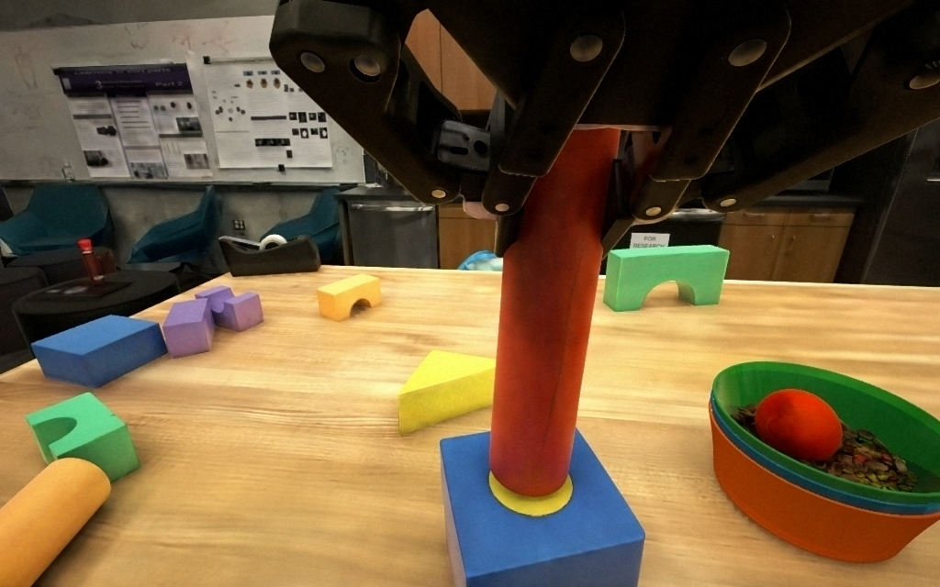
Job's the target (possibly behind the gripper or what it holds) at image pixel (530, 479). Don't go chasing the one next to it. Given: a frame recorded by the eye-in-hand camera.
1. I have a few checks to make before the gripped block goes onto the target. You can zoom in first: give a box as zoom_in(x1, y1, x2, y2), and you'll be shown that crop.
zoom_in(240, 180, 620, 560)
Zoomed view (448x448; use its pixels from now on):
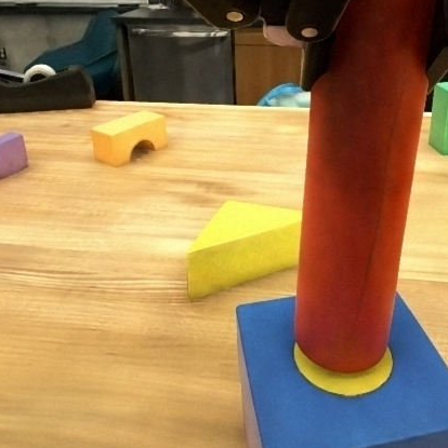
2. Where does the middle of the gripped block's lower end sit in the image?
[339, 336]
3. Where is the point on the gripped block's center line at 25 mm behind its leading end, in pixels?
[345, 286]
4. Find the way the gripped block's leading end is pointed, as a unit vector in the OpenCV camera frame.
[-0.04, 0.92, 0.39]
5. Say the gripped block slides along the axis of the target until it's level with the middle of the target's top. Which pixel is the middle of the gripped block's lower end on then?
[339, 341]
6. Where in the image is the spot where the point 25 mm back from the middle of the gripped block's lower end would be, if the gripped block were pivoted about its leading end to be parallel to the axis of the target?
[342, 285]
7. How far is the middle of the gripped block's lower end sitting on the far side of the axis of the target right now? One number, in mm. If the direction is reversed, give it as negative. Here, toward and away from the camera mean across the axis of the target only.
6
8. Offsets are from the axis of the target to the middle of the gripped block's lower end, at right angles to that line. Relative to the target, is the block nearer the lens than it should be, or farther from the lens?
Farther
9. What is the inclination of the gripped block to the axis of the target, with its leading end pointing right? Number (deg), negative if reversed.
-3
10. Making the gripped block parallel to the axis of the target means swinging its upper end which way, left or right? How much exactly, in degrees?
3 degrees left
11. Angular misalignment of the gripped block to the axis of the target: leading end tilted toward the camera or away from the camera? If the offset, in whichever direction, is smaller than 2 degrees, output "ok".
ok
